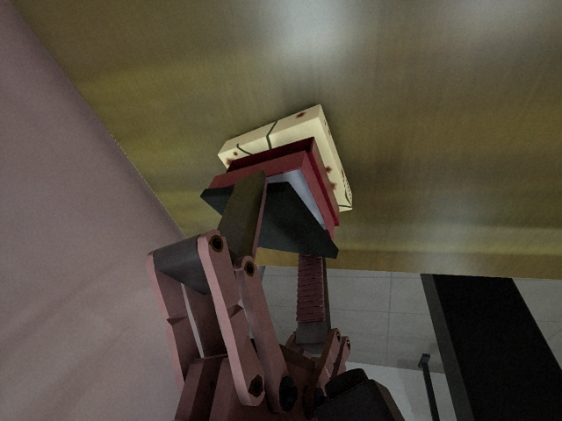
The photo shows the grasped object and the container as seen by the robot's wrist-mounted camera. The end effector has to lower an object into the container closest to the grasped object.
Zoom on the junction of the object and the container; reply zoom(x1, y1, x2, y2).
zoom(160, 50, 440, 330)
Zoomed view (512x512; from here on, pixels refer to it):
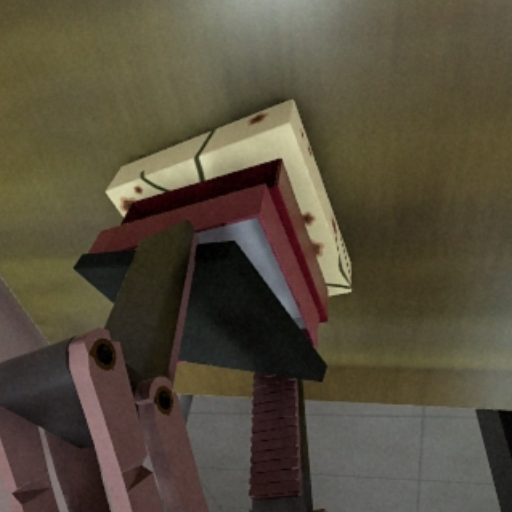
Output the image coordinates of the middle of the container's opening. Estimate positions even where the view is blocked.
(205, 304)
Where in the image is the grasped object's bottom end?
(204, 308)
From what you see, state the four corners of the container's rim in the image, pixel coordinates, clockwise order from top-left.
(87, 260), (258, 216), (315, 345), (170, 363)
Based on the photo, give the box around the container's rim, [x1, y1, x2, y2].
[87, 216, 315, 363]
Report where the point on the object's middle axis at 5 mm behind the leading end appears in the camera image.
(199, 319)
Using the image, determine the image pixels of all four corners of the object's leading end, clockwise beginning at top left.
(81, 253), (235, 239), (328, 365), (186, 348)
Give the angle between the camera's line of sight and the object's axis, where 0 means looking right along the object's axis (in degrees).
66 deg
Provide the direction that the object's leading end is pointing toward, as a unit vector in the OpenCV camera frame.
[0.38, -0.81, 0.45]
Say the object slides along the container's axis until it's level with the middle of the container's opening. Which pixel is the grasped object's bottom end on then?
(212, 279)
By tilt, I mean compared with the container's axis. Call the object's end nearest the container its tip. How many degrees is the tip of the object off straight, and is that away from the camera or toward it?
16°, toward the camera
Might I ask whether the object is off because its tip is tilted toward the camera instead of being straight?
Yes
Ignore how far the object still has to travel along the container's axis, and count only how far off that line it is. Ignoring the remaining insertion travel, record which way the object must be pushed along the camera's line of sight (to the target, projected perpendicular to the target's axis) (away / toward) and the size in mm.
Away, 17.3 mm
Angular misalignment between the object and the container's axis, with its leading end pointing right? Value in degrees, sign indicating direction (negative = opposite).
10
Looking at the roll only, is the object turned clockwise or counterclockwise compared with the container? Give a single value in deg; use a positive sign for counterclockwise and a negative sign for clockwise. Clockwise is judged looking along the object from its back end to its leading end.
5
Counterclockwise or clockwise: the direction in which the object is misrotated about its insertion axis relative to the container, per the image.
counterclockwise
